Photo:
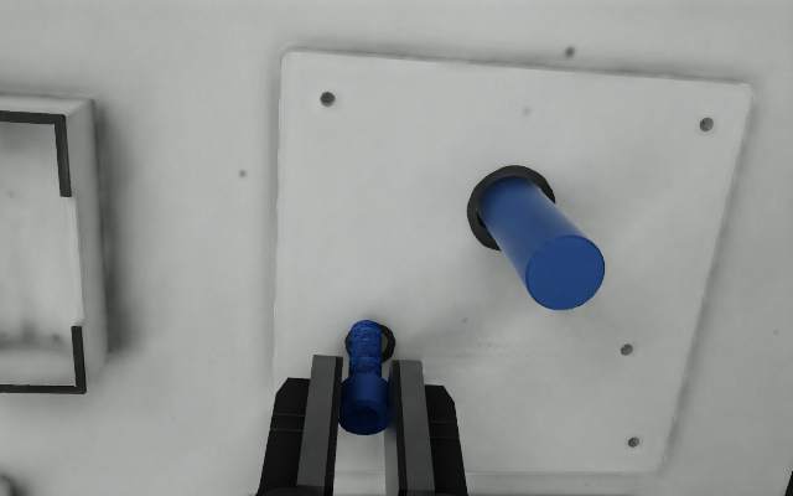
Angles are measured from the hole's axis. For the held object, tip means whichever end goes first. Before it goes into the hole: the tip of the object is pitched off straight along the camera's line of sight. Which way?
Toward the lens

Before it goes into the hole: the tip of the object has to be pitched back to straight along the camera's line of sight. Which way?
Away from the lens

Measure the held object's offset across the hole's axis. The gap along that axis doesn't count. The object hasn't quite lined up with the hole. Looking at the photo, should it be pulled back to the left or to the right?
It should be pulled back to the right.

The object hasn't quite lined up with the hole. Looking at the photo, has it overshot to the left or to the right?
It has overshot to the left.

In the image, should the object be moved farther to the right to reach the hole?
Yes

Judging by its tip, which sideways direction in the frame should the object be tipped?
Left

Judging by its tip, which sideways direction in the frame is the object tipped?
Right

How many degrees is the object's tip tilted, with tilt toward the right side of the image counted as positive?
5.3°

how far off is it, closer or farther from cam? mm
closer, 4.5 mm

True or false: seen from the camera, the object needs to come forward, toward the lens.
False

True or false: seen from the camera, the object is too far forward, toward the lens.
True
